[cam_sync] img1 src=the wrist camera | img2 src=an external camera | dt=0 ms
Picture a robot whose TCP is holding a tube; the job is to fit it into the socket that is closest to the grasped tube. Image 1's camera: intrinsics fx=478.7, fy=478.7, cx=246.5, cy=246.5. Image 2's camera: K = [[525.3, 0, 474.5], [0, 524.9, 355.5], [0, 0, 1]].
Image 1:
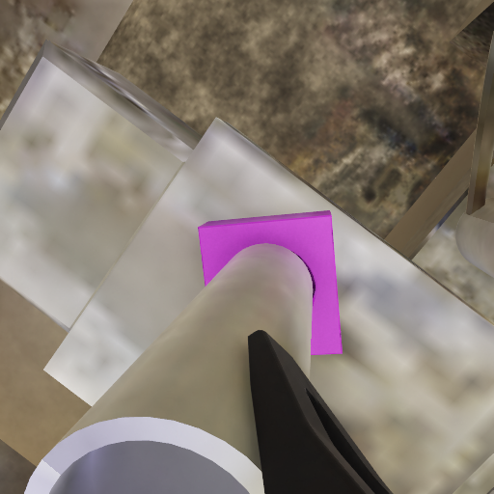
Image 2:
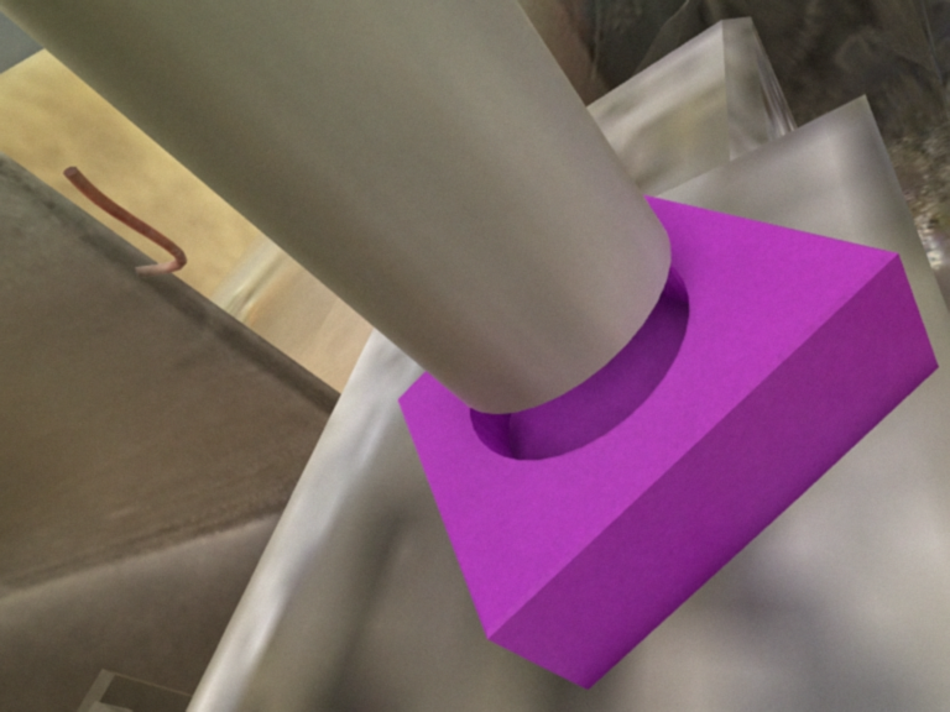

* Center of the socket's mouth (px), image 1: (270, 289)
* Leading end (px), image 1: (266, 288)
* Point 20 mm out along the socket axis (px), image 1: (266, 300)
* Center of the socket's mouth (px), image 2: (565, 347)
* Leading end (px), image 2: (547, 304)
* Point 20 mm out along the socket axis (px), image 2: (497, 275)
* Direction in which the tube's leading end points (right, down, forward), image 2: [0.64, 0.59, 0.49]
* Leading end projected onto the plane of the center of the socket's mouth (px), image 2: (574, 335)
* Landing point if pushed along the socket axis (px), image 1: (268, 284)
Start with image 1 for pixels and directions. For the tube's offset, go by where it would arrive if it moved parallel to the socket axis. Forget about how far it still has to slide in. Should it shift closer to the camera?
No
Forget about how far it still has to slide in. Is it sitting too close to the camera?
Yes
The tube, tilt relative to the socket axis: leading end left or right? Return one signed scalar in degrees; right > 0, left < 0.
1
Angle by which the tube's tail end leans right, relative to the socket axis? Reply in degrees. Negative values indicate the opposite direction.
-1
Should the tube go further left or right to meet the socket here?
right
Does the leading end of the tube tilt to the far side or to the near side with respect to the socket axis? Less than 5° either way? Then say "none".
none
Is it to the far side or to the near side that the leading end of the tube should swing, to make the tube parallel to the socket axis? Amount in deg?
0°
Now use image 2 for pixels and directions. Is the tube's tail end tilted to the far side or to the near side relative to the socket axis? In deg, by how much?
0°
